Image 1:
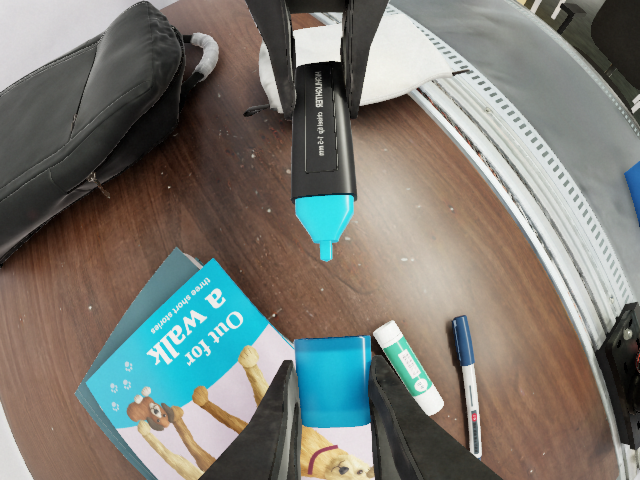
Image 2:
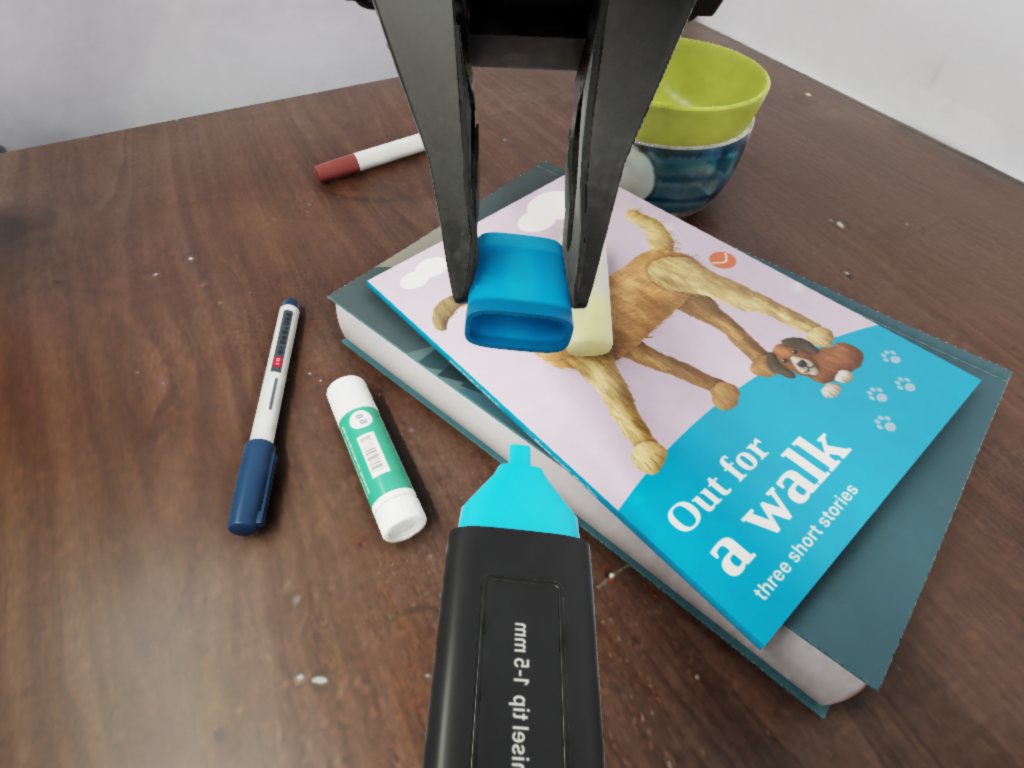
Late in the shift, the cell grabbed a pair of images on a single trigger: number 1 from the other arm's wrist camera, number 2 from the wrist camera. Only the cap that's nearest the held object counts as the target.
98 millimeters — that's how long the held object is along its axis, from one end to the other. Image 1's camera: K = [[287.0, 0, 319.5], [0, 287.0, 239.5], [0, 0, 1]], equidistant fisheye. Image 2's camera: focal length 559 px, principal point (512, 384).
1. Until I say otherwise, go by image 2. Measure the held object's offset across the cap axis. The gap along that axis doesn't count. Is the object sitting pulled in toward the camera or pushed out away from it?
Pushed out away from the camera, 6 mm.
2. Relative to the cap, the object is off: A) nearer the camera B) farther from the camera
B
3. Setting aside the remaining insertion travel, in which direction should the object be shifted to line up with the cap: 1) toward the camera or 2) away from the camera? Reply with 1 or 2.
1
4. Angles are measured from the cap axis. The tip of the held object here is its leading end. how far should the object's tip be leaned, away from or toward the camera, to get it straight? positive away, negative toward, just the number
-7°
